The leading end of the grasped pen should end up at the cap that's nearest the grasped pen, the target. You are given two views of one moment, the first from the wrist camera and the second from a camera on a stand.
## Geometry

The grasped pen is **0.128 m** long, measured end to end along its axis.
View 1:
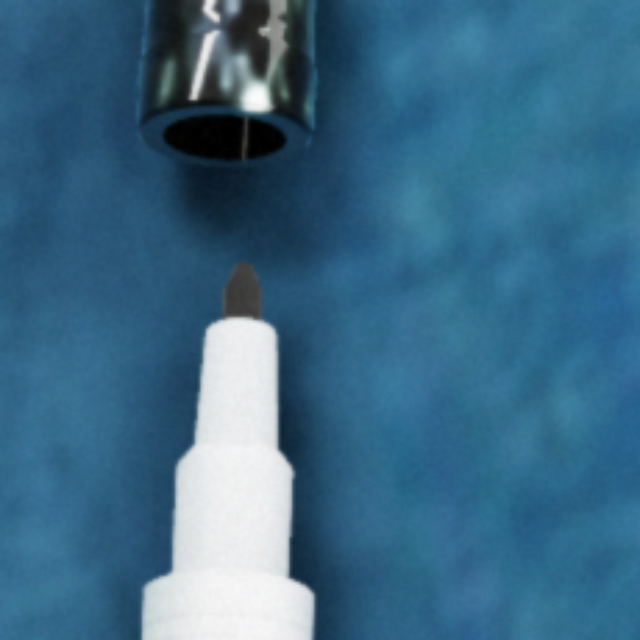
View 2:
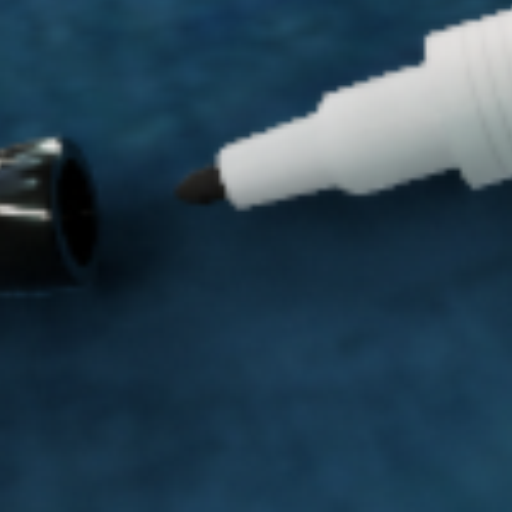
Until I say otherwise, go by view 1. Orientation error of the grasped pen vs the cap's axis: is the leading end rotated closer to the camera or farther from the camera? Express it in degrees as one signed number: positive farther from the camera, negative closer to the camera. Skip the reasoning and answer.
11
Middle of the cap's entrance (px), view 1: (224, 138)
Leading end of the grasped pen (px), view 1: (244, 265)
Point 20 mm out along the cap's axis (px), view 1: (213, 367)
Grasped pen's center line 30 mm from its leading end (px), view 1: (229, 578)
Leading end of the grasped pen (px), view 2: (177, 194)
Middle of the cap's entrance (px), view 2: (77, 212)
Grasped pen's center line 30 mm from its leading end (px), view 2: (437, 115)
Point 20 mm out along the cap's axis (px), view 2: (259, 185)
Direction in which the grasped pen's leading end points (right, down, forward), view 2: [-0.93, 0.28, 0.22]
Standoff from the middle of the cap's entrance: 10.3 mm
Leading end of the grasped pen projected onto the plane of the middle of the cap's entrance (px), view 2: (86, 207)
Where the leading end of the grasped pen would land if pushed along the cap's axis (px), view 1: (250, 147)
